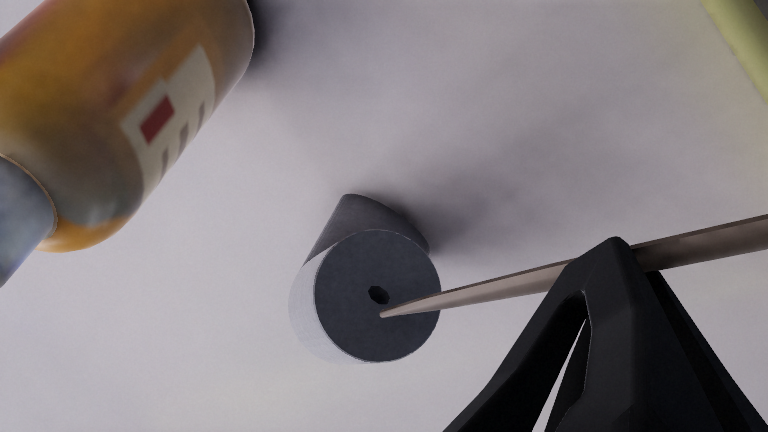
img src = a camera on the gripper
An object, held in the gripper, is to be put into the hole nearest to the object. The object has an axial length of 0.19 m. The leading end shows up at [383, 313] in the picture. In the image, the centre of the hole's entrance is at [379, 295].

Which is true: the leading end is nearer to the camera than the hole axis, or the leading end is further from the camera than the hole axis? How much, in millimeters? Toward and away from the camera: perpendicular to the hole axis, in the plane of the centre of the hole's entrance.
Nearer, 4.5 mm

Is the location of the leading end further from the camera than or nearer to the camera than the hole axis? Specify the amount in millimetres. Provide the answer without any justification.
Nearer, 4.5 mm

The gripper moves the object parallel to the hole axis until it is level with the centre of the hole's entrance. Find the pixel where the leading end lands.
[371, 316]

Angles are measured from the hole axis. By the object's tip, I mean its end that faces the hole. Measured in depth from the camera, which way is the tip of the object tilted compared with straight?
Toward the camera

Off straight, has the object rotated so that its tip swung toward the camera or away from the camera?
Toward the camera

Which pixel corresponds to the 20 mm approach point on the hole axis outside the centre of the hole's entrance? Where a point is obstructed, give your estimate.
[396, 289]

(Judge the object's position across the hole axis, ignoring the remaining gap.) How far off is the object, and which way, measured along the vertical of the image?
5.9 mm toward the bottom

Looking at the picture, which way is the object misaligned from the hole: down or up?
Down

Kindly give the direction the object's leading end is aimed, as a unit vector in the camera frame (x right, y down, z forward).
[-0.41, 0.18, 0.89]

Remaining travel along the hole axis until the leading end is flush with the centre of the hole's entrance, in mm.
14.5 mm
